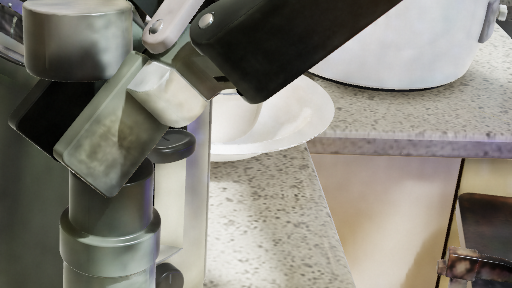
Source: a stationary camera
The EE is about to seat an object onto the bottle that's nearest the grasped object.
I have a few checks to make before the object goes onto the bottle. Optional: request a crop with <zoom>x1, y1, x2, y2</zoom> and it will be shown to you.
<zoom>0, 0, 270, 270</zoom>
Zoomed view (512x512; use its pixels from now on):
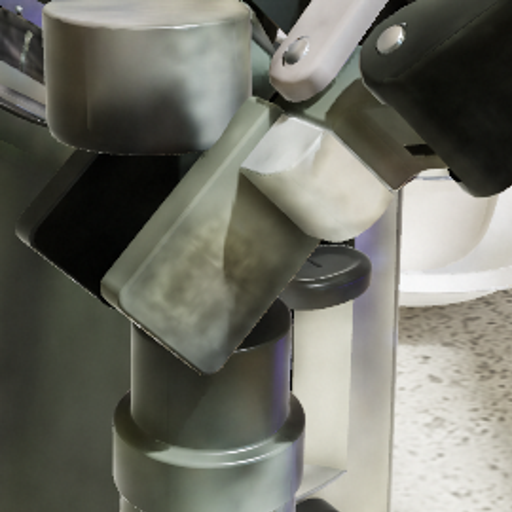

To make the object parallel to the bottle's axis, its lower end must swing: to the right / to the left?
Left

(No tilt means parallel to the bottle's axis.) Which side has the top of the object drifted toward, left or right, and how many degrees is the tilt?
Left, 2°

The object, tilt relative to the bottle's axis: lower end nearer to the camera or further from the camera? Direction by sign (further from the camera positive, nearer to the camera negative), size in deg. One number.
-8

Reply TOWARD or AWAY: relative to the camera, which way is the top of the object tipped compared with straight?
AWAY

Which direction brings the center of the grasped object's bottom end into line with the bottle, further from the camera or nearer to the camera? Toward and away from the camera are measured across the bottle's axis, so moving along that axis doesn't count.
Nearer

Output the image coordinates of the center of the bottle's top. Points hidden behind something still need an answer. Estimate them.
(212, 313)

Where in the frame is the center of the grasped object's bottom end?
(150, 132)

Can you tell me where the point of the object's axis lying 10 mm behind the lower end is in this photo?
(148, 66)

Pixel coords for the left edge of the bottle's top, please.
(130, 312)

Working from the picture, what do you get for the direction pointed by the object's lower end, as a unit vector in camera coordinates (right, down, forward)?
[-0.04, 0.95, 0.31]

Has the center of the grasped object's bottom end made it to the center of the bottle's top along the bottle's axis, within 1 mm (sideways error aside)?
No

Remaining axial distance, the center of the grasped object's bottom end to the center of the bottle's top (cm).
2.7 cm

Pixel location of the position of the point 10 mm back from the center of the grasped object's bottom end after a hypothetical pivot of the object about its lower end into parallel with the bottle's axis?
(150, 69)

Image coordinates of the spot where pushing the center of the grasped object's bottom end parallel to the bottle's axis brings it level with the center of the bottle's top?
(149, 288)

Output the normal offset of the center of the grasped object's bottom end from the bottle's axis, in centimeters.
1.3
